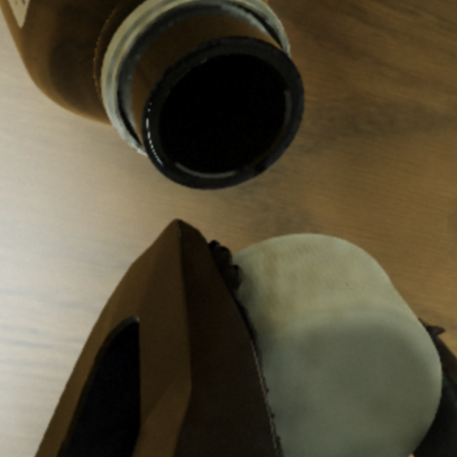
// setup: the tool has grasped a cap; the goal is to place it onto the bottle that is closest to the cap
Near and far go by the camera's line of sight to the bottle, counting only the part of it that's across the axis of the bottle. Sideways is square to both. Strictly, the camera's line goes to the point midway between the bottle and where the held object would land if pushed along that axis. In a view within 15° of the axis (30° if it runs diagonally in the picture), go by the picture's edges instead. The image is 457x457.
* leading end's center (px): [284, 337]
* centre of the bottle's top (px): [225, 118]
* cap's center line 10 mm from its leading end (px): [311, 385]
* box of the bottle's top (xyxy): [141, 37, 306, 191]
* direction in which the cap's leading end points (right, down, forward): [-0.27, -0.47, 0.84]
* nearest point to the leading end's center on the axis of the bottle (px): [308, 243]
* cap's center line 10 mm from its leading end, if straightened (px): [315, 392]
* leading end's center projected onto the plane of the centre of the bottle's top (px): [209, 204]
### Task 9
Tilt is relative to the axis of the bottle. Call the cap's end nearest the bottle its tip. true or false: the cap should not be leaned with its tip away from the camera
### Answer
true
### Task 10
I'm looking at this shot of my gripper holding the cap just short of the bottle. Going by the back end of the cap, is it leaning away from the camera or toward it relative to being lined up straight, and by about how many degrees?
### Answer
Toward the camera, 8°
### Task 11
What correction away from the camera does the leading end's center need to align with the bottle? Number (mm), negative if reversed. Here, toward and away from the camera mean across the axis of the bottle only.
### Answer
-11.6
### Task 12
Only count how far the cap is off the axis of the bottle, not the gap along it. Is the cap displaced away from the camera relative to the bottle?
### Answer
Yes
